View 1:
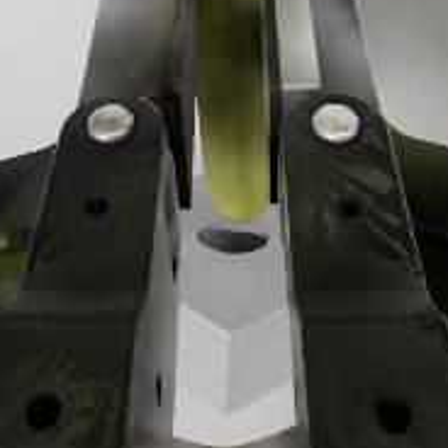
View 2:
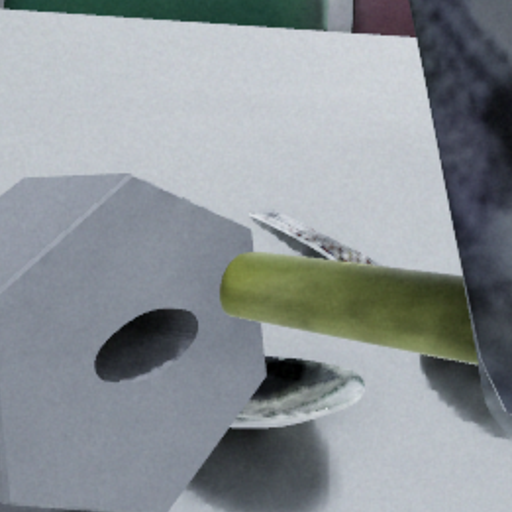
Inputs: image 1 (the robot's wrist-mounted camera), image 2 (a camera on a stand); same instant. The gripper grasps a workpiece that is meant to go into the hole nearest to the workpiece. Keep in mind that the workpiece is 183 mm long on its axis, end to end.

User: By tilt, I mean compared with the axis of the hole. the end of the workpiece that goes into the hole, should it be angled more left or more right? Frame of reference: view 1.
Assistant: left
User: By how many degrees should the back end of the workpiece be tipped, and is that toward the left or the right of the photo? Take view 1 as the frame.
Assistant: 4.8°, toward the right.
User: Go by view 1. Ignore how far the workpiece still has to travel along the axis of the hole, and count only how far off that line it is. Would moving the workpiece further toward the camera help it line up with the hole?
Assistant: No
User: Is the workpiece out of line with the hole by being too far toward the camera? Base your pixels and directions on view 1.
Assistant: Yes
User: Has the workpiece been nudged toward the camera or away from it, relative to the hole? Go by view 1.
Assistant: Toward it
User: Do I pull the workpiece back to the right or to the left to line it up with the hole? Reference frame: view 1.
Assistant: left
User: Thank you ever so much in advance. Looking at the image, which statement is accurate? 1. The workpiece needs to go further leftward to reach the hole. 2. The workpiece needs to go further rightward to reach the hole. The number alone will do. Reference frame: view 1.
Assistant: 1
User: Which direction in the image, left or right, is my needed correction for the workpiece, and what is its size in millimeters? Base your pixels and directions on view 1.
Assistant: Left, 1.0 mm
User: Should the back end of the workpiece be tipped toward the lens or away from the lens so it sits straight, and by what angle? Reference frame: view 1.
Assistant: Toward the lens, 4.7°
